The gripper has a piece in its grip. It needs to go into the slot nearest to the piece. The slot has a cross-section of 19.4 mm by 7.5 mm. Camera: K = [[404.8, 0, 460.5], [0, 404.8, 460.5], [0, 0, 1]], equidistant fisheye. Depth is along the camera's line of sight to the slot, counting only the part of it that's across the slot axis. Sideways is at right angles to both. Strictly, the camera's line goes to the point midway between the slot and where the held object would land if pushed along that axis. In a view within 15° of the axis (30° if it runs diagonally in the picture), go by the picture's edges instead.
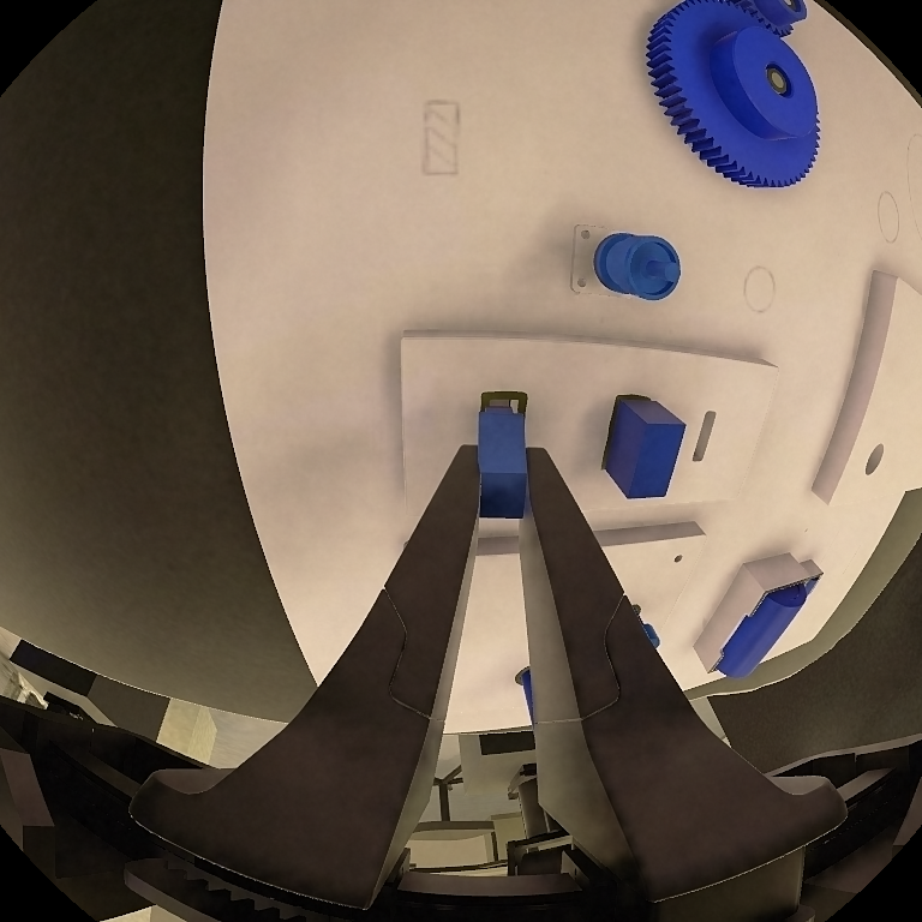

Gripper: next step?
Swing the piece's back end 6 degrees right and 7 degrees to the far side, pivoting on its leading end. Turn it 3 degrees clockwise, as seen from its back end. Shift the piece 1.4 mm right and 1.1 mm to the far side. Then guide it straight in.

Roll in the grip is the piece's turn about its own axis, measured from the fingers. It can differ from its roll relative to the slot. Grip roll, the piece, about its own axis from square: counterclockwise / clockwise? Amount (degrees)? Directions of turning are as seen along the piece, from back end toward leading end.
2 degrees counterclockwise
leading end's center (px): [498, 441]
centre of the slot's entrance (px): [501, 435]
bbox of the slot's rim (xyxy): [484, 399, 519, 468]
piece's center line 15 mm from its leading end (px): [500, 468]
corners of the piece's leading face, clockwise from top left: [485, 405], [512, 406], [509, 474], [484, 474]
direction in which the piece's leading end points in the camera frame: [0.05, -0.42, 0.90]
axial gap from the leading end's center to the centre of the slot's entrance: 4.3 mm
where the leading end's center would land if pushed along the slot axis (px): [495, 433]
